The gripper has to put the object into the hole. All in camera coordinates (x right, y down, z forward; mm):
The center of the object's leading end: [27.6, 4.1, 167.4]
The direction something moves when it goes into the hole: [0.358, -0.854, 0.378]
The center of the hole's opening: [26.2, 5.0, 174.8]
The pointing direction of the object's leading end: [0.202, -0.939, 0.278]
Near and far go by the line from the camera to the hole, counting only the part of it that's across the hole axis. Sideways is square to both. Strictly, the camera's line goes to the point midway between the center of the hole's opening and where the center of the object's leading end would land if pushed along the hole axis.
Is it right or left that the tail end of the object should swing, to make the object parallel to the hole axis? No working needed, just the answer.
left

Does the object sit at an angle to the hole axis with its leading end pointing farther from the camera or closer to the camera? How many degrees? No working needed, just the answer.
7° closer

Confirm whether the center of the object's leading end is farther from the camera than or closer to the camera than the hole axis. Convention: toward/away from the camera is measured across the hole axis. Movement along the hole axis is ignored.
closer

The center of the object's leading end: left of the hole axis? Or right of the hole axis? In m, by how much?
0.0021 m right
